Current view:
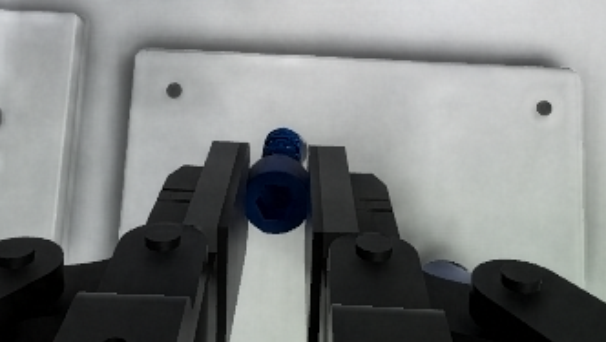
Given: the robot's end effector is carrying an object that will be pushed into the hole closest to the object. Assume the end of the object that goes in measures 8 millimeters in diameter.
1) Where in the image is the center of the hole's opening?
(288, 150)
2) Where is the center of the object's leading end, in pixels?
(282, 145)
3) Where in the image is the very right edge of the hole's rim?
(307, 150)
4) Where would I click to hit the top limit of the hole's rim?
(288, 131)
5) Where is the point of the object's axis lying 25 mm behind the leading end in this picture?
(276, 195)
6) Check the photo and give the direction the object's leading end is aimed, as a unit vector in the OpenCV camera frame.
[0.05, -0.21, 0.98]
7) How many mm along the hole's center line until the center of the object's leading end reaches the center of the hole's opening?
Unclear when looking along the axis: probably 7 to 28 mm. A look from the side would help.
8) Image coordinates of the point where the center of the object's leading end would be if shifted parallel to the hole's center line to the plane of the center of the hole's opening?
(284, 150)
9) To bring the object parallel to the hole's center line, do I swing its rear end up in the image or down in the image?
up
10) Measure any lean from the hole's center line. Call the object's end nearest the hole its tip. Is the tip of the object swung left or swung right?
It's swung right.
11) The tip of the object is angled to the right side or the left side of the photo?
It is angled to the right side.
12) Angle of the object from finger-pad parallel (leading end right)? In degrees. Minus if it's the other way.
0.7
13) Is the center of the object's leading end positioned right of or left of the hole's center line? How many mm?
left, 1.0 mm
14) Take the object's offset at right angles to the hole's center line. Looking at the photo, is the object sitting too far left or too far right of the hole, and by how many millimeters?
Too far left, 1.0 mm
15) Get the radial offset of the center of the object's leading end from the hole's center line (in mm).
1.0 mm
